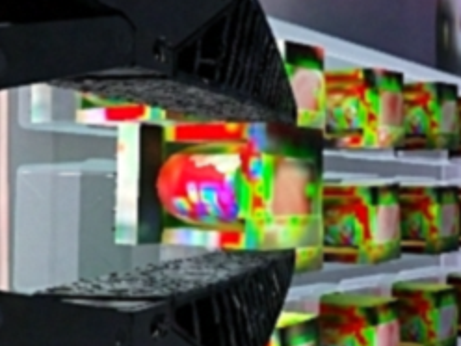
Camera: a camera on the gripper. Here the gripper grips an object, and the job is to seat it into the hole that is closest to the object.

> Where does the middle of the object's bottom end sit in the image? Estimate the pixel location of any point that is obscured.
[165, 184]
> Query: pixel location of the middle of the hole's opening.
[146, 229]
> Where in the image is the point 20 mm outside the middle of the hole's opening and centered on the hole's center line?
[193, 230]
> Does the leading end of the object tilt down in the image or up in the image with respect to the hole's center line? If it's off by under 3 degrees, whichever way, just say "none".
none
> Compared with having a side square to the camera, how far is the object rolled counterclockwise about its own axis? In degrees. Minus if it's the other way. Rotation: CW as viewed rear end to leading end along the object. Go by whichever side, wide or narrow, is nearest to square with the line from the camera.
0
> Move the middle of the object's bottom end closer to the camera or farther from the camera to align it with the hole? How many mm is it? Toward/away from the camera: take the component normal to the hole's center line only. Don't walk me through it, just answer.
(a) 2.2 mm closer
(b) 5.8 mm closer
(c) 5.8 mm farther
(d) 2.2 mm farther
d
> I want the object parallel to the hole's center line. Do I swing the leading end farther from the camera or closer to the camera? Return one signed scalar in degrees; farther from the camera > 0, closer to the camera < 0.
-3
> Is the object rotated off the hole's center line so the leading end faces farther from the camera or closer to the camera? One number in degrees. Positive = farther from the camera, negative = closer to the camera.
3
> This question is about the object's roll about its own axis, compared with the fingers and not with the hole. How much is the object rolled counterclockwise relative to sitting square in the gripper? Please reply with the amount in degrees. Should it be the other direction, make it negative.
-1
